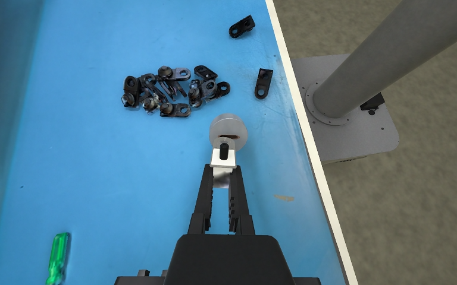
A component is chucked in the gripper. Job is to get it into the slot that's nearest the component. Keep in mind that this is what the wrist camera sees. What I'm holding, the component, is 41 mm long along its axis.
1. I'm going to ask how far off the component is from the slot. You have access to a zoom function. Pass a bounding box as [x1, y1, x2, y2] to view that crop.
[160, 100, 260, 200]
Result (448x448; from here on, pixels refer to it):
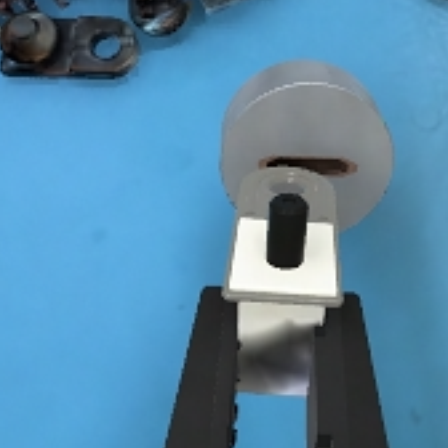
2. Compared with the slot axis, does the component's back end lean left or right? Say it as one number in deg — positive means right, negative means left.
-5
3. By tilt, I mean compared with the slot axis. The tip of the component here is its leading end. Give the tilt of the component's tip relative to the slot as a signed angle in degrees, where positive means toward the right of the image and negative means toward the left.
+5°
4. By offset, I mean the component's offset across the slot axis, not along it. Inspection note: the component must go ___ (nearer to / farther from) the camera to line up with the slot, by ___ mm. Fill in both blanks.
Farther from, 11.5 mm
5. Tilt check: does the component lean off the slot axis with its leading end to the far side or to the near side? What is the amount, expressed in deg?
1 deg to the near side
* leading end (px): (288, 168)
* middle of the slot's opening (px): (308, 166)
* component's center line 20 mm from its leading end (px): (285, 223)
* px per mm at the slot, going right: 4.4
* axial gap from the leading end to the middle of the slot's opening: 23.1 mm
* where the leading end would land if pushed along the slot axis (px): (281, 123)
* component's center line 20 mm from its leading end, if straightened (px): (296, 220)
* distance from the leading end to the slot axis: 12.2 mm
